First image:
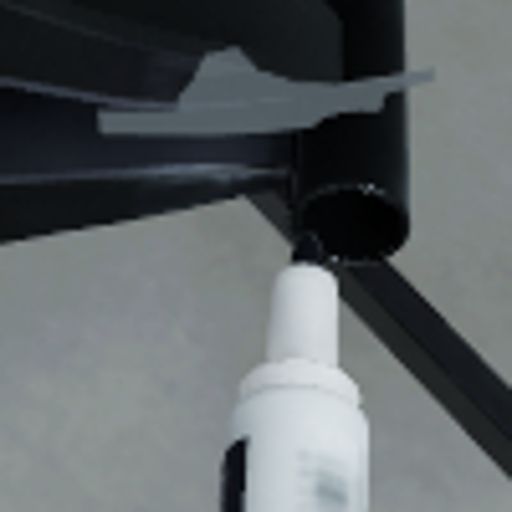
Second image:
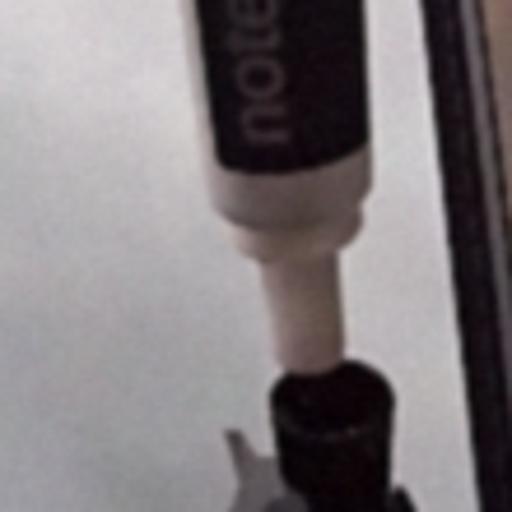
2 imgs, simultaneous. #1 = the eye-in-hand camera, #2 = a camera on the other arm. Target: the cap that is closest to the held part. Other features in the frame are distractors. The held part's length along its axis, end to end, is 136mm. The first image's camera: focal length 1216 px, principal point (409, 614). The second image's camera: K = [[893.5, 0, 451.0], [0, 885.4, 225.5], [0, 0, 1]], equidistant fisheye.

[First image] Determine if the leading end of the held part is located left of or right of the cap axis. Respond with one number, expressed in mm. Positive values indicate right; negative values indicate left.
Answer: -4.8

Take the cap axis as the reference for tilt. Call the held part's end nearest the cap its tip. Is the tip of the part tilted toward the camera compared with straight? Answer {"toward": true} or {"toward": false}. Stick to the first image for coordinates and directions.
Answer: {"toward": false}

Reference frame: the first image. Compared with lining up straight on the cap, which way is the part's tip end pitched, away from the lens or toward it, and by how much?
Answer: Away from the lens, 3°

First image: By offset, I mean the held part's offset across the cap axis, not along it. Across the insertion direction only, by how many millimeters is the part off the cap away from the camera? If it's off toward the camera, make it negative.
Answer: -2.0 mm
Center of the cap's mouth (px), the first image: (349, 227)
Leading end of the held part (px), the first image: (307, 234)
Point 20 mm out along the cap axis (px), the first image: (343, 369)
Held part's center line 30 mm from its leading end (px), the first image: (296, 453)
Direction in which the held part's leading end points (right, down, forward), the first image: [0.00, -0.89, 0.45]
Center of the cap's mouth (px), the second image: (331, 396)
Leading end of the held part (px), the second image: (317, 406)
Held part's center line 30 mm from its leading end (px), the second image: (287, 153)
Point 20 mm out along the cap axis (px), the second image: (326, 248)
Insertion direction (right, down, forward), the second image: [-0.05, 0.85, 0.52]
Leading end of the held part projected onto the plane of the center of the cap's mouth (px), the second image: (318, 428)
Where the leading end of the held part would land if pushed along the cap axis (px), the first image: (308, 212)
